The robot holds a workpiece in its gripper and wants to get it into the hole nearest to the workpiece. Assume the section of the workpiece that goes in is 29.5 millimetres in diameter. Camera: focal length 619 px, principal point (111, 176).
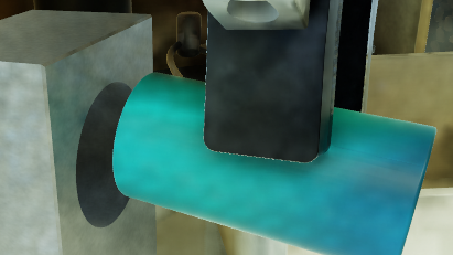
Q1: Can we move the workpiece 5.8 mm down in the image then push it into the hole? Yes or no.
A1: No. Swing the workpiece's back end 6.0° up in the image, pivoting on its leading end. Then make that move, and slide it straight in.
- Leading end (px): (142, 134)
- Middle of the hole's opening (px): (112, 155)
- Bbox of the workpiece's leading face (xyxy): [111, 71, 169, 196]
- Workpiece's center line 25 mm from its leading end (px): (246, 160)
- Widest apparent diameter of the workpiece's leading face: 127 px
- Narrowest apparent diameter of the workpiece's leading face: 50 px
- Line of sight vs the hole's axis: 64.7°
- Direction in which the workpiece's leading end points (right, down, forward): [-0.87, -0.25, 0.42]
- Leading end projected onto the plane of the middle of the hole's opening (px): (113, 131)
